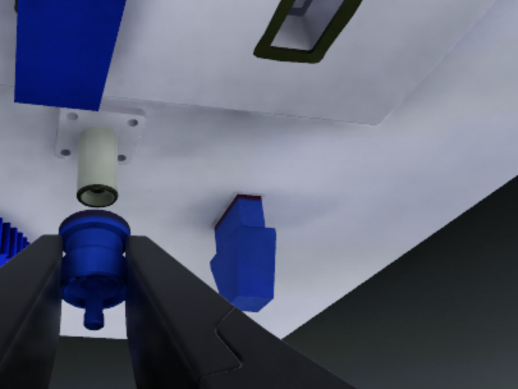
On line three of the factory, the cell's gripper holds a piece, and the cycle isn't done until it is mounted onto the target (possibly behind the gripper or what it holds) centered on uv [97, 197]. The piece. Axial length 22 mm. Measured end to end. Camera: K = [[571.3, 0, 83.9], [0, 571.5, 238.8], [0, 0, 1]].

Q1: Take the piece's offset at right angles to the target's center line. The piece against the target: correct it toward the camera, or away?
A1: toward the camera

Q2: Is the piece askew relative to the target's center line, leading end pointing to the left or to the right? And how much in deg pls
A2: 0 deg

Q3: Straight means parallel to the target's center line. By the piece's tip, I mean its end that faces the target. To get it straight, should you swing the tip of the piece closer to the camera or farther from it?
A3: closer

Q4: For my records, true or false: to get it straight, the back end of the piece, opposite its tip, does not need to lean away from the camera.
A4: False

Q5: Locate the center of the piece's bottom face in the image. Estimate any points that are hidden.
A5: [94, 230]

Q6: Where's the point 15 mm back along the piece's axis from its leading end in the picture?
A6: [93, 292]

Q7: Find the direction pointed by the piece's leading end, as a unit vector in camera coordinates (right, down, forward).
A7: [0.02, -0.79, 0.61]

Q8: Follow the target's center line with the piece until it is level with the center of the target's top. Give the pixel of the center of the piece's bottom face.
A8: [94, 207]

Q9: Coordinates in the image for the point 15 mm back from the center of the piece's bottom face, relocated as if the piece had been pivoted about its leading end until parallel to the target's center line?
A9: [94, 298]
